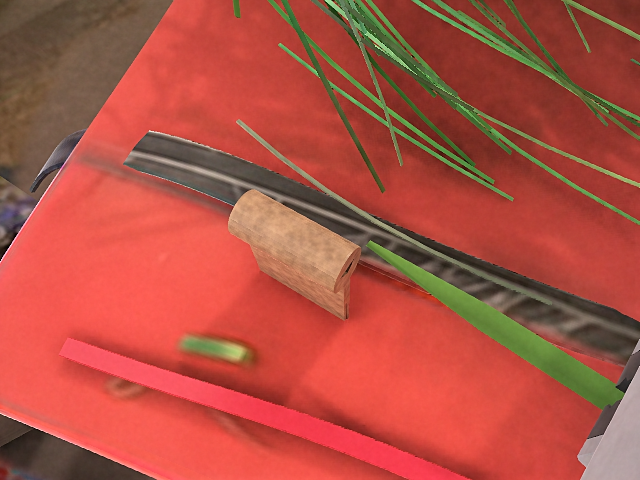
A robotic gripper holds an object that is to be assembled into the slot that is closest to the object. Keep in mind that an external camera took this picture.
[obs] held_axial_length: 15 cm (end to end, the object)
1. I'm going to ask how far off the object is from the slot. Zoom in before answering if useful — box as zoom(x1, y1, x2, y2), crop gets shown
zoom(290, 170, 450, 330)
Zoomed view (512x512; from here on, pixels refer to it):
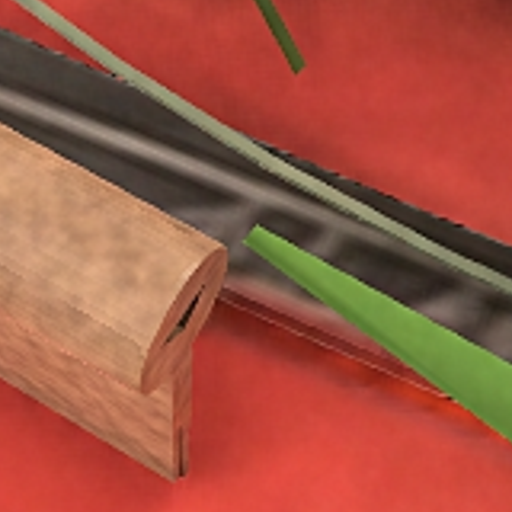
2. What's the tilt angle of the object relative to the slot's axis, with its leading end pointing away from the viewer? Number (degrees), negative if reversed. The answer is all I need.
1.2
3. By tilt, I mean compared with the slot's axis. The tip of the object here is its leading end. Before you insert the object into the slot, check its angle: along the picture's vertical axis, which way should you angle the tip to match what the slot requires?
Down
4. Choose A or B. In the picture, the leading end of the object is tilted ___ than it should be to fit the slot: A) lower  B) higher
B
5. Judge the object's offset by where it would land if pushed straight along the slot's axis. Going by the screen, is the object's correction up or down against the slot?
The correction is down on the screen.
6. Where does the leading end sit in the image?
(249, 234)
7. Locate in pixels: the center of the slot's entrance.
(184, 321)
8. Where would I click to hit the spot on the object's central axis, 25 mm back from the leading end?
(493, 389)
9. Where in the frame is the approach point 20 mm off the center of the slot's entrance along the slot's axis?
(385, 434)
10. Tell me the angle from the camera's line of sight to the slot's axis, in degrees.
77.2 degrees
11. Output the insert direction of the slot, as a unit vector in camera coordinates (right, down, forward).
[-0.84, -0.46, 0.29]
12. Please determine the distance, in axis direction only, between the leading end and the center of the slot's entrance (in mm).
1 mm
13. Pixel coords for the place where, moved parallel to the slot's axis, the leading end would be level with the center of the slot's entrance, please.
(239, 229)
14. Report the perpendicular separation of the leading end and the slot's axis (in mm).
10 mm
